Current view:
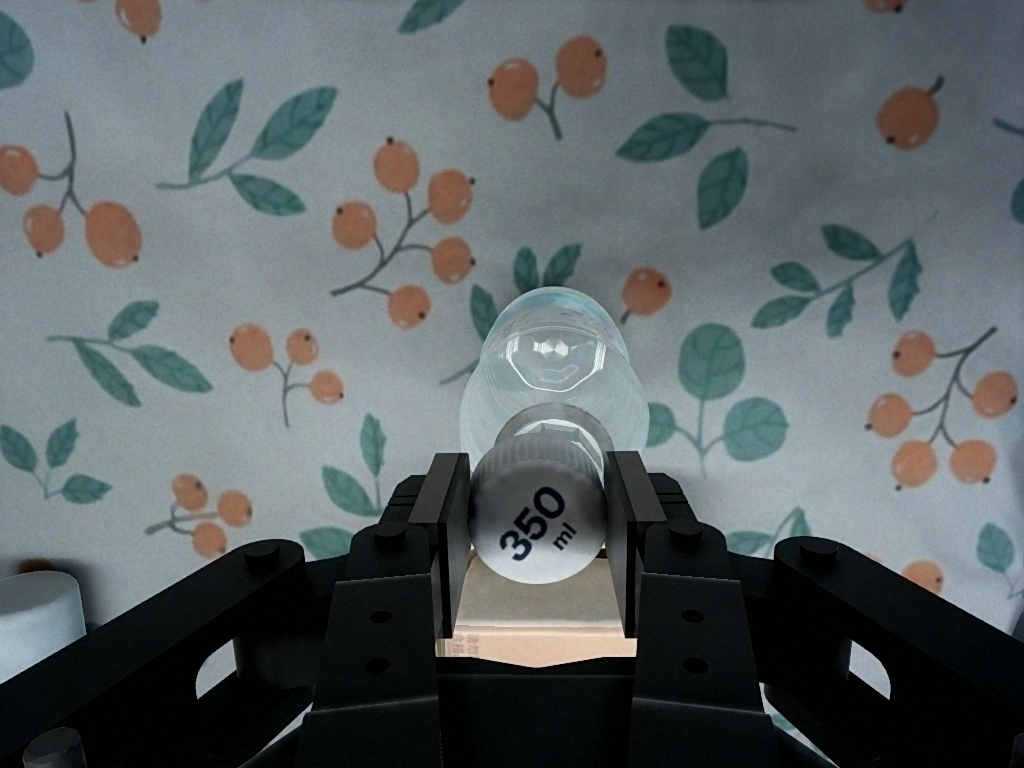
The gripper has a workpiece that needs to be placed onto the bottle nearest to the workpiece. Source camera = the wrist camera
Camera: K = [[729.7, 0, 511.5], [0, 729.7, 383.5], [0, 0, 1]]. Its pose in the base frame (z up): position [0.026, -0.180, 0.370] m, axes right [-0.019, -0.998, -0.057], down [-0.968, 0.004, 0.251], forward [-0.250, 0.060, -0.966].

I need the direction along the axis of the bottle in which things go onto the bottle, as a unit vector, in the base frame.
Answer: [0.00, 0.00, -1.00]
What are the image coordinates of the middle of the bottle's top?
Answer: (553,483)
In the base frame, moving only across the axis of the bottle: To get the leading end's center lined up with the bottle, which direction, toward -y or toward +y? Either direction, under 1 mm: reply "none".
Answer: -y
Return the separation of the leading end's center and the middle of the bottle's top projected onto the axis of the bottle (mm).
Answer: 13.1 mm
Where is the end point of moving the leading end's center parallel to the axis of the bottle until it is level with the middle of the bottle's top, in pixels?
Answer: (536,471)
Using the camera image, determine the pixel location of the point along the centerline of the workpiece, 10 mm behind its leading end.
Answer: (537,515)
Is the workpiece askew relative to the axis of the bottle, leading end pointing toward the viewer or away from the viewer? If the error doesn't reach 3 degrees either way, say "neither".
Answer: Toward
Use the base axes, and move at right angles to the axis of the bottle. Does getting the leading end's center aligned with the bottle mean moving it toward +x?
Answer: No
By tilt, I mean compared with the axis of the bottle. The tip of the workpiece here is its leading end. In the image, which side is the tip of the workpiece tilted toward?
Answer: Left
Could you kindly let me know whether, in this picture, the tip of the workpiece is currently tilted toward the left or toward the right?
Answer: The tip is tilted toward the left.
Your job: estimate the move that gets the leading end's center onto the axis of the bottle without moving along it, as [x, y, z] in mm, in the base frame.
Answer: [-3.1, -4.0, 0.0]
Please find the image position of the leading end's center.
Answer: (535,493)
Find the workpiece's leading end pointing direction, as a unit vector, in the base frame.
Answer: [0.08, 0.08, -0.99]
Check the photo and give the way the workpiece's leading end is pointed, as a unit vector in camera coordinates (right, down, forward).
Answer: [-0.02, -0.32, 0.95]
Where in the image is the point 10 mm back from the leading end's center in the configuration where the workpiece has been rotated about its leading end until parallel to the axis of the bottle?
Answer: (533,511)
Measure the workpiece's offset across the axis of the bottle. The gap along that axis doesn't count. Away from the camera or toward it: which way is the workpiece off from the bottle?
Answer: toward
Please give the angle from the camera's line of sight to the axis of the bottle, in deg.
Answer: 22 degrees
